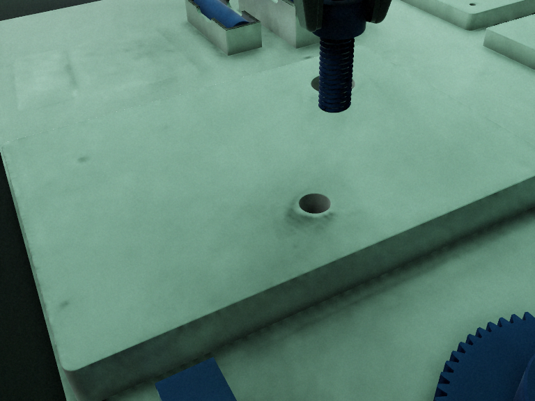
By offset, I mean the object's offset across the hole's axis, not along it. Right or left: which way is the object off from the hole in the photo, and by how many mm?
Right, 5 mm
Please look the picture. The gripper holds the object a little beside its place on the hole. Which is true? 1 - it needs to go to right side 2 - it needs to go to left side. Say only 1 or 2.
2
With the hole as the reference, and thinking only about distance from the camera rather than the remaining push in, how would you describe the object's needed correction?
Closer to the camera
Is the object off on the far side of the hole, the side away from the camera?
Yes
